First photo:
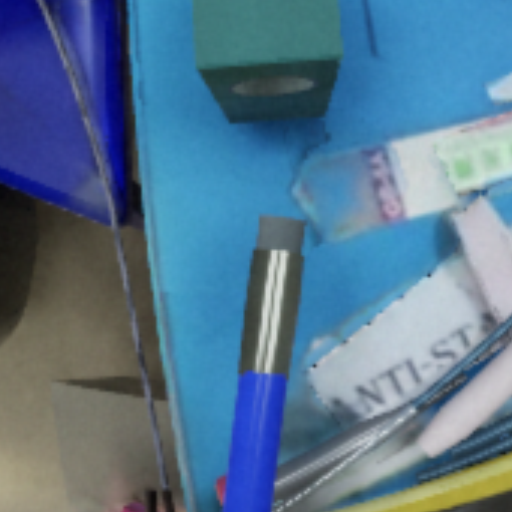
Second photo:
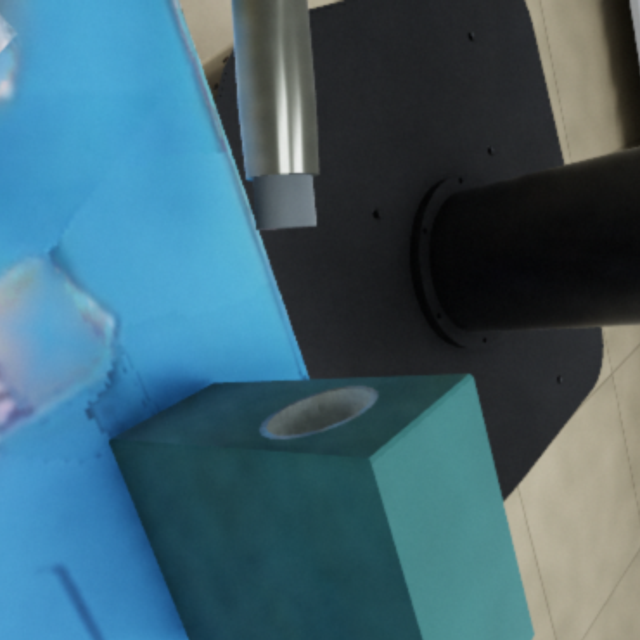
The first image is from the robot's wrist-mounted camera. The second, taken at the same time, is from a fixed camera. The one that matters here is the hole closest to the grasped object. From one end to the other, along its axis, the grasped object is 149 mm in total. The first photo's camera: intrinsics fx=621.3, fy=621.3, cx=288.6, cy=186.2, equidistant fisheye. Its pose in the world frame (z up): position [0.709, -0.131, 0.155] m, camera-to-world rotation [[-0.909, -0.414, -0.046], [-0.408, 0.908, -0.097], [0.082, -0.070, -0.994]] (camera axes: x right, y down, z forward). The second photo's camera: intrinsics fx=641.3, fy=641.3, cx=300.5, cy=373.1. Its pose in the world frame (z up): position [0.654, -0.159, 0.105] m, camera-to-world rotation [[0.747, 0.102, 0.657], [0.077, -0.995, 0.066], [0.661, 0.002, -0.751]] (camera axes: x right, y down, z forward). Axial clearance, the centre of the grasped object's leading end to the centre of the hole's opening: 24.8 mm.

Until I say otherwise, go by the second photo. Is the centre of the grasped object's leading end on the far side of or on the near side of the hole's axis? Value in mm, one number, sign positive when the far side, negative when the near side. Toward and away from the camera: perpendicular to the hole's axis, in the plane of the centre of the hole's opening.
-3

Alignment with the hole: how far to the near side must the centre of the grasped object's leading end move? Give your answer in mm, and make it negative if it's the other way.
-3

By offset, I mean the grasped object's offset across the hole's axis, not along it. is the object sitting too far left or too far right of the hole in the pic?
too far right

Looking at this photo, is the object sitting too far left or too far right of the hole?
It's sitting too far right.

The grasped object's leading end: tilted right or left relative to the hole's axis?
Left

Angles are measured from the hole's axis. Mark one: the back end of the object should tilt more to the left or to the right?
left

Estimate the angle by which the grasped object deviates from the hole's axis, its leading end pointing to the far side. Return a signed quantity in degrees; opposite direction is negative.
-3

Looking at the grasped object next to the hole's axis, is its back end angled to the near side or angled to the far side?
Far side
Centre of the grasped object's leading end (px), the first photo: [283, 218]
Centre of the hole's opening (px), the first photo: [273, 86]
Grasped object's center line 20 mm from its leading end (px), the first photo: [269, 331]
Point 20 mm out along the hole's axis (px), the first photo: [281, 192]
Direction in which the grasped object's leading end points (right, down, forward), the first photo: [0.12, -0.98, 0.18]
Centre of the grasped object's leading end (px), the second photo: [286, 227]
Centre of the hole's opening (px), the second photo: [318, 410]
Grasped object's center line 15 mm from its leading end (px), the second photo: [277, 98]
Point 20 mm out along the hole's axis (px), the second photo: [275, 270]
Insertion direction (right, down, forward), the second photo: [0.29, 0.92, 0.25]
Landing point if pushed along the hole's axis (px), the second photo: [341, 411]
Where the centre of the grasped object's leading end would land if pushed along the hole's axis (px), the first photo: [273, 81]
